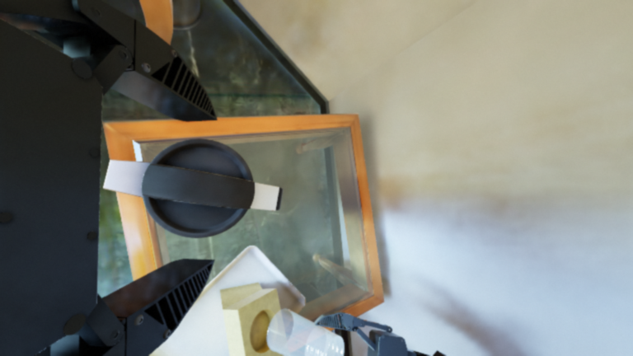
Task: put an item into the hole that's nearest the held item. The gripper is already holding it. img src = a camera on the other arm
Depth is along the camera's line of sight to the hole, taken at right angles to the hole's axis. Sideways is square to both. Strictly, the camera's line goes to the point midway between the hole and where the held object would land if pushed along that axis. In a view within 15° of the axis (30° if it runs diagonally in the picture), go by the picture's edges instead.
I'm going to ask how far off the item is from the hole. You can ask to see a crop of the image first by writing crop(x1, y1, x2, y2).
crop(220, 206, 370, 356)
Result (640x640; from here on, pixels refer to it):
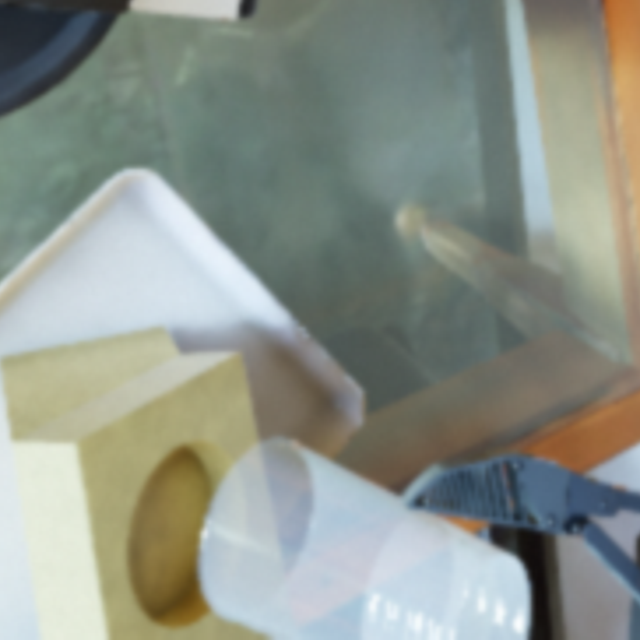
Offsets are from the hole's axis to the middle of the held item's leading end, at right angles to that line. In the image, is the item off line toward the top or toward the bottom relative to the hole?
Toward the top
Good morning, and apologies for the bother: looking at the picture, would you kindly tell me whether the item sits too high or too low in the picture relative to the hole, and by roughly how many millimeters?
Too high, by 3.8 mm
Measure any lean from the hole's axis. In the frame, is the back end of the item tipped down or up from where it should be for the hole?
down
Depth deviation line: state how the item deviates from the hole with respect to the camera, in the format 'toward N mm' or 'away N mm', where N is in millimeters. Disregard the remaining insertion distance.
away 7.5 mm
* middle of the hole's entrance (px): (190, 530)
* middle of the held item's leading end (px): (260, 525)
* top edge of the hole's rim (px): (205, 441)
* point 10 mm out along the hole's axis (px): (206, 531)
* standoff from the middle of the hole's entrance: 35.1 mm
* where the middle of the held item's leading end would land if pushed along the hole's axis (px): (204, 521)
